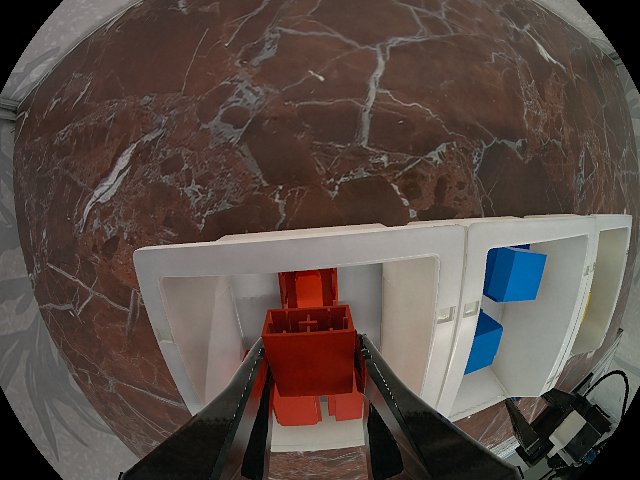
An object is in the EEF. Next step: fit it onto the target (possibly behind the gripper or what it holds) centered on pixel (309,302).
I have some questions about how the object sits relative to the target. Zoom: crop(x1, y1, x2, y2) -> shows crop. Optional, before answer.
crop(160, 220, 380, 440)
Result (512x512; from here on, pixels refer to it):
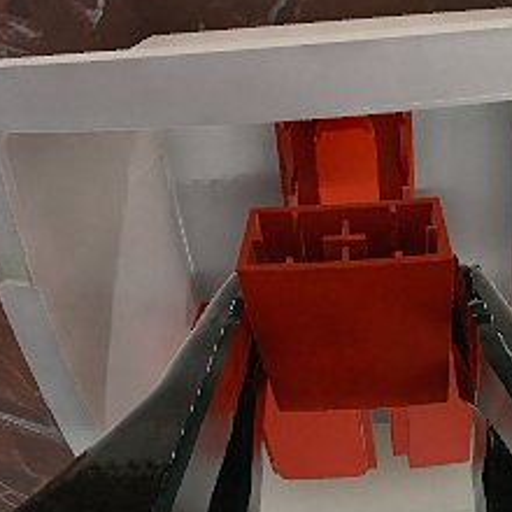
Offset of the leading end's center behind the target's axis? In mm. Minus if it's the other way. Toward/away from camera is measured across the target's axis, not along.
3
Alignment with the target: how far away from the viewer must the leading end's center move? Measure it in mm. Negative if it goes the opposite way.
-3
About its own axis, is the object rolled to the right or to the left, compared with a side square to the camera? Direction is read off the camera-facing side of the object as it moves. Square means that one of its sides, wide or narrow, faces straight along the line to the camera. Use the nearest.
left
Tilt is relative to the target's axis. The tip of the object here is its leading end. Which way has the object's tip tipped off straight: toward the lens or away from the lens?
Toward the lens, by 10°.
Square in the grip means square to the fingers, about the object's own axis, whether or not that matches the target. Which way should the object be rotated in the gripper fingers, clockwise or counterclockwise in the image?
Clockwise
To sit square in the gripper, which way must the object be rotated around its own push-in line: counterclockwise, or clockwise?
It must be rotated clockwise, by 2 degrees.
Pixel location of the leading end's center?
(353, 284)
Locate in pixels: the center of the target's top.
(348, 193)
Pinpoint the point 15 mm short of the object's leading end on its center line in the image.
(354, 345)
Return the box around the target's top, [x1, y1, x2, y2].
[270, 91, 418, 279]
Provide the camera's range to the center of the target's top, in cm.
13.6 cm
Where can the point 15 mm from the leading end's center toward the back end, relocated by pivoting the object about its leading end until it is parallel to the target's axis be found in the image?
(355, 335)
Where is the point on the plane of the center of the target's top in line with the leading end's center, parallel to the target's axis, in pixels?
(349, 202)
